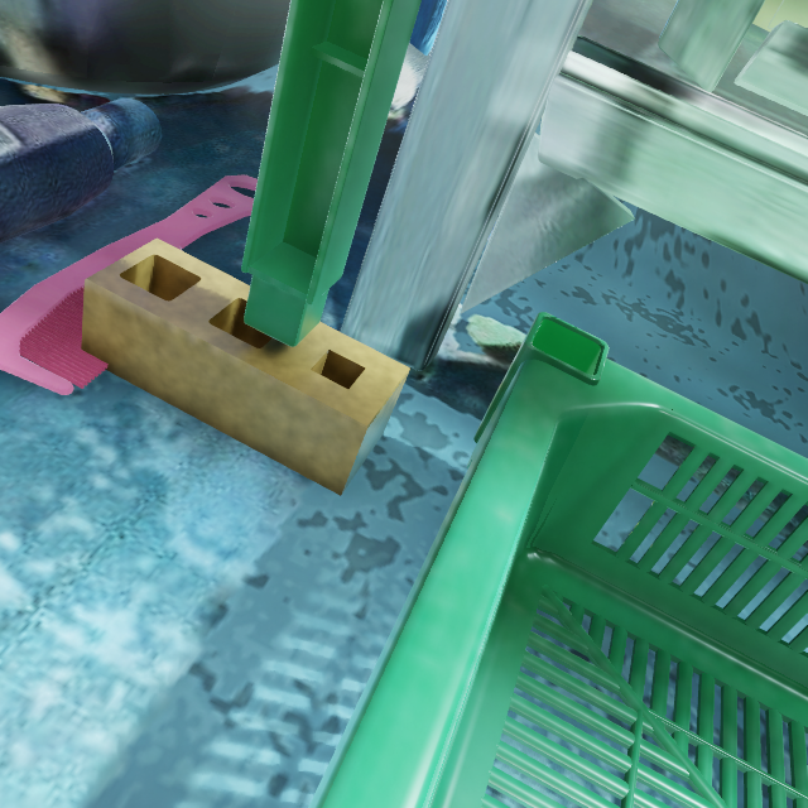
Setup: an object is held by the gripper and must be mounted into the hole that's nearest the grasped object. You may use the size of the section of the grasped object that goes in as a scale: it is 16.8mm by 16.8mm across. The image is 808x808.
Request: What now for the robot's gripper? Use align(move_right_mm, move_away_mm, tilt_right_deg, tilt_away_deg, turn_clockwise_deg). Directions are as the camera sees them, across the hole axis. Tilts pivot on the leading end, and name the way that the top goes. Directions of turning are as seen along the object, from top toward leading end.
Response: align(-9.1, 4.6, 1, 0, 0)

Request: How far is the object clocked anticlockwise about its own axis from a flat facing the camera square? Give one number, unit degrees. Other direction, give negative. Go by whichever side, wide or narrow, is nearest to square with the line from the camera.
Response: -21
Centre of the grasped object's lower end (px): (281, 323)
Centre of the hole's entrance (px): (248, 322)
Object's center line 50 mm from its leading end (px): (320, 160)
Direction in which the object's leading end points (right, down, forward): [-0.29, 0.72, 0.63]
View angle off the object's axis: 54°
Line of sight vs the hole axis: 54°
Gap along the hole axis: 5.8 mm
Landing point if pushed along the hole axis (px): (277, 339)
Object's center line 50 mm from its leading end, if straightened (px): (324, 161)
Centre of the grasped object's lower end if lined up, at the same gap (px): (252, 306)
